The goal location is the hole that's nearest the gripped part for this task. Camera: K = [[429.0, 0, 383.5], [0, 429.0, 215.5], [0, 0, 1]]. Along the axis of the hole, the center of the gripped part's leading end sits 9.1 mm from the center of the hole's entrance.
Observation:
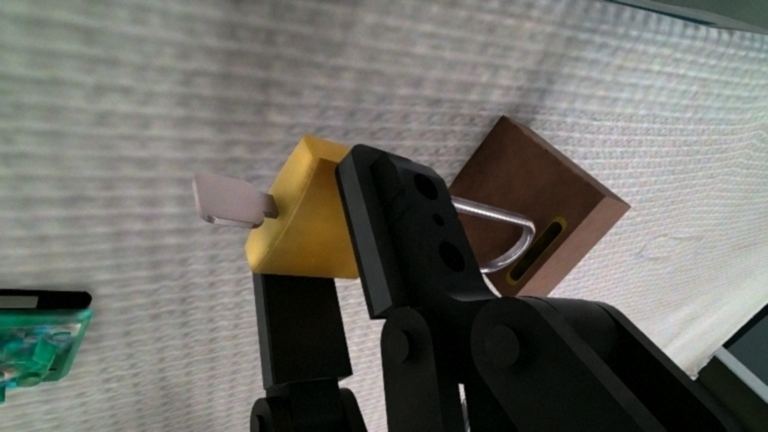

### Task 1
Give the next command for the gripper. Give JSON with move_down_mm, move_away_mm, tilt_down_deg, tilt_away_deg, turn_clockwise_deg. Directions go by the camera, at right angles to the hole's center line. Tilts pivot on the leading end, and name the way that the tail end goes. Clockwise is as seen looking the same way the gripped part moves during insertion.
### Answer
{"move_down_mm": 0.1, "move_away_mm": 0.1, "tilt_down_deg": -1, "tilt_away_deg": 1, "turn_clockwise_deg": -3}
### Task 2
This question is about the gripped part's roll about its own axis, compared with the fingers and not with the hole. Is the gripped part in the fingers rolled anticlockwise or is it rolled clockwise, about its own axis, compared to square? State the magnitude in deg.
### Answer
15 degrees anticlockwise
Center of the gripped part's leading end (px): (522, 249)
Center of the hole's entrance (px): (534, 252)
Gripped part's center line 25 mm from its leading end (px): (482, 242)
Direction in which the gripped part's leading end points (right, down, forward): [0.76, 0.15, 0.63]
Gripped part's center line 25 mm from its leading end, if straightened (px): (481, 241)
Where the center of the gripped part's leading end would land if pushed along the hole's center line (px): (535, 251)
